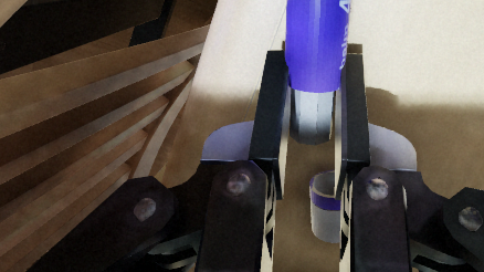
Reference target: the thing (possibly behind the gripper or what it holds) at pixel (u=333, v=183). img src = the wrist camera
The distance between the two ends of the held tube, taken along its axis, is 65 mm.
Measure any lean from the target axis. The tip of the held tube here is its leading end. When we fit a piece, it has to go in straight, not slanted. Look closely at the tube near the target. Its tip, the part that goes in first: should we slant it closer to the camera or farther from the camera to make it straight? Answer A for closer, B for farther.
A

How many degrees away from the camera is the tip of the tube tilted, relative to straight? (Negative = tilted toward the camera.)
2°

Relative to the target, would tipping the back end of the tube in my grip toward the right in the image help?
No

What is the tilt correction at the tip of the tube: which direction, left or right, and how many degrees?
Right, 5°

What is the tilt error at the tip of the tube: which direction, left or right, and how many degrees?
Left, 5°

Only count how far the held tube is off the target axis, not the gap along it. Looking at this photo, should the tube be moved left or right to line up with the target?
It should be moved right.

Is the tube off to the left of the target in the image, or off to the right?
It's off to the left.

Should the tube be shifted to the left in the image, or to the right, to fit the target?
It should be shifted to the right.

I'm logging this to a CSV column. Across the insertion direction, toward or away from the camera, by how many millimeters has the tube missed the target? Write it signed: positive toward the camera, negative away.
13
